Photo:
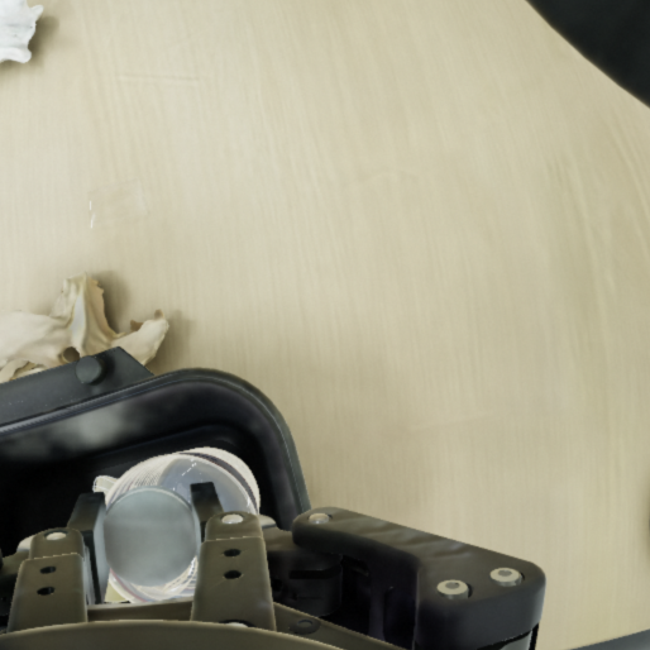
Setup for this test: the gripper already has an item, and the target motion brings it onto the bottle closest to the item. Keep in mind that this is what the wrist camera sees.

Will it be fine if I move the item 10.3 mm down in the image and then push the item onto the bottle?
Not yet. Tilt the item's rear end 9° left and 3° down in the image, pivoting on its leading end. Then make that move, and push it straight on.

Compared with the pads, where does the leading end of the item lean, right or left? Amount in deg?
0°

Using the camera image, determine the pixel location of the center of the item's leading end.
(150, 534)

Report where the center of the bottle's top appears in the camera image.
(154, 561)

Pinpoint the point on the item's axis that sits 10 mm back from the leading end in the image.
(149, 538)

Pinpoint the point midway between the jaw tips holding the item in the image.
(148, 519)

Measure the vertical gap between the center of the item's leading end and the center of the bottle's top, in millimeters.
9.7 mm

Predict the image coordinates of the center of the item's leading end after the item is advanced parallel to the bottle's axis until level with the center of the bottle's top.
(156, 529)
